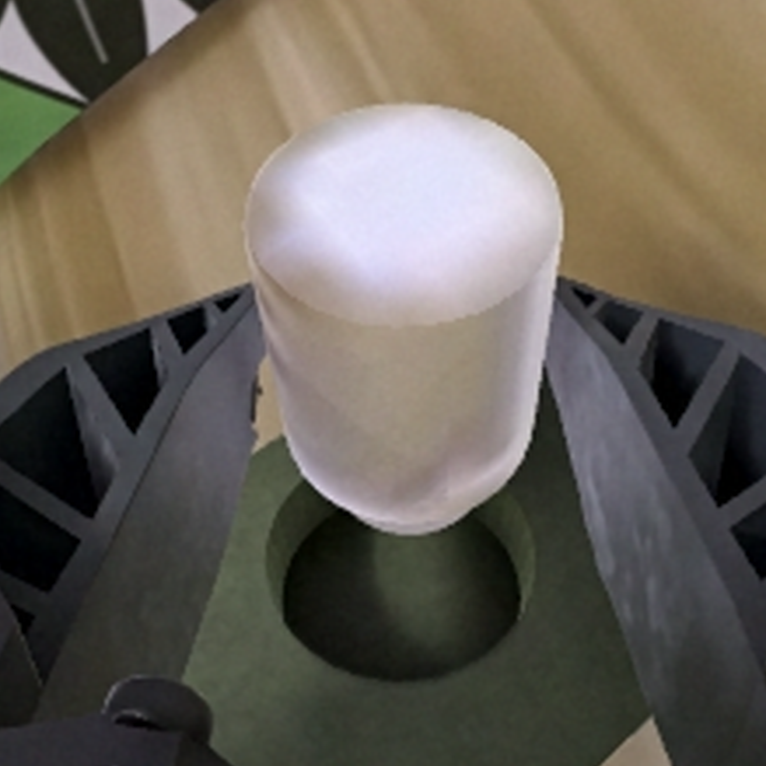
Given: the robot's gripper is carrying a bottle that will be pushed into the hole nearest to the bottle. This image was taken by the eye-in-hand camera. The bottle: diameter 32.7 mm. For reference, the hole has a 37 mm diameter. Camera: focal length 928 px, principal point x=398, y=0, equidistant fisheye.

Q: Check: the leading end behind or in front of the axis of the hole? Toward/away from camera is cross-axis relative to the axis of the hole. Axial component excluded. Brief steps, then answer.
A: Leading end at x=410, y=468, hole at x=399, y=556
Gap along the axis ≈ 0.8 mm
Pushed straight in, it lands at x=410, y=470
Its miss has a component of 85.9 px away from the viewer
Scale that way ≈ 6.26 px/mm
Offset = 85.9 / 6.26 = 13.7 mm
Final answer: Behind
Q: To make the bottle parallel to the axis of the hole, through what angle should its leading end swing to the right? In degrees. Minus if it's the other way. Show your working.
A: Leading end at x=410, y=468
50 mm back along its center line: x=403, y=237
If it were straight, that would be at x=409, y=261
The difference has a component of 4.8 px to the left
At about 9.65 px/mm, that's 4.8 / 9.65 = 0.5 mm
Its back end leans asin(0.5 / 50) = 1° that way, so its leading end points to the right
Final answer: -1
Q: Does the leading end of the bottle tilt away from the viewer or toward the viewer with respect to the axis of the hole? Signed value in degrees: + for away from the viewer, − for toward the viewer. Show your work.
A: Leading end at x=410, y=468
50 mm back along its center line: x=403, y=237
If it were straight, that would be at x=409, y=261
The difference has a component of 24.8 px away from the viewer
At about 7.44 px/mm, that's 24.8 / 7.44 = 3.3 mm
Its back end leans asin(3.3 / 50) = 4° that way, so its leading end points toward the viewer
Final answer: -4
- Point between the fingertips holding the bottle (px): x=407, y=289
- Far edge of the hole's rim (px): x=398, y=442
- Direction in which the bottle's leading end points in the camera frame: [0.02, 0.85, 0.53]
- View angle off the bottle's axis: 29 degrees
